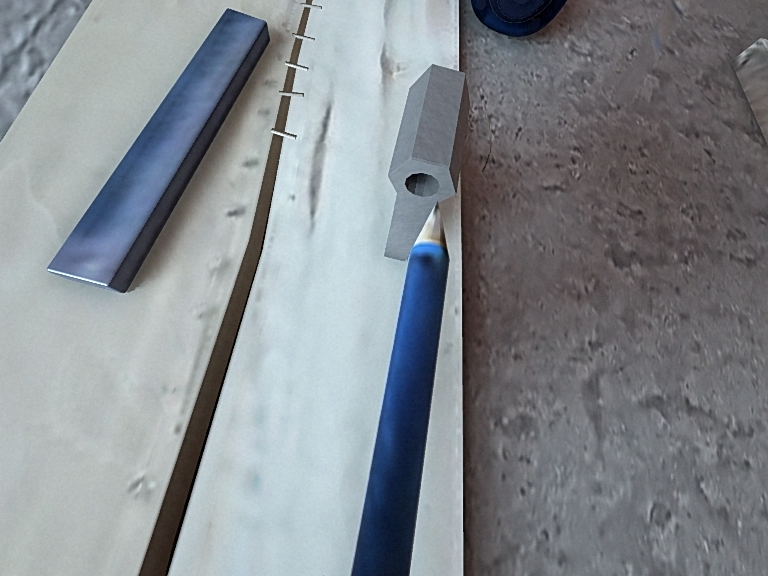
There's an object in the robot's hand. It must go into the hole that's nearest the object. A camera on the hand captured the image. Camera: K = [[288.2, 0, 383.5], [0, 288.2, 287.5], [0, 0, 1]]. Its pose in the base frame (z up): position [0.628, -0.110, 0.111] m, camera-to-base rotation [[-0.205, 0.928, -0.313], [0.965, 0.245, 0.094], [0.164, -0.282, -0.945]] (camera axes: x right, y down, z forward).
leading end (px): [437, 200]
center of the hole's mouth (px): [422, 185]
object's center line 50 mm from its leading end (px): [401, 436]
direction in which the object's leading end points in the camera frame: [0.19, -0.92, 0.34]
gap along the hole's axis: 1 mm
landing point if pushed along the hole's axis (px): [438, 195]
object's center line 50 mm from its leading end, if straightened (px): [396, 434]
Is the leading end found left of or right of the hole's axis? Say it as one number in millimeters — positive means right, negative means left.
4
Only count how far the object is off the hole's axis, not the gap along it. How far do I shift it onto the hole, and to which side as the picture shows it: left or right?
4 mm to the left
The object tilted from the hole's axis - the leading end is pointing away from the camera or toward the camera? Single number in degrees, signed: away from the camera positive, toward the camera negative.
1
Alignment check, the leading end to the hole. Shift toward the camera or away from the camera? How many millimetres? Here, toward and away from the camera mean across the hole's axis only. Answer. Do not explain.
toward, 3 mm
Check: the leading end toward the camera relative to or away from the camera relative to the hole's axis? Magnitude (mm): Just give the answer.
away, 3 mm
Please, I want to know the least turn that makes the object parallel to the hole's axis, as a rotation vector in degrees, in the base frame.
[0, 2, -1]
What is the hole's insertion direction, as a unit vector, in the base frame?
[-1.00, 0.00, 0.00]
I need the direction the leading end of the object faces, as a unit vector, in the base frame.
[-1.00, -0.01, -0.03]
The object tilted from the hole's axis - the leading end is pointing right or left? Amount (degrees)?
left, 1°
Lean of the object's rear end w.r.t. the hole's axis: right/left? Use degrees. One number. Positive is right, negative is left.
1
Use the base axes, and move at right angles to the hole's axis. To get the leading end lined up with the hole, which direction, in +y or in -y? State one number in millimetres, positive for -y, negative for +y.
5
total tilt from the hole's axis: 2°
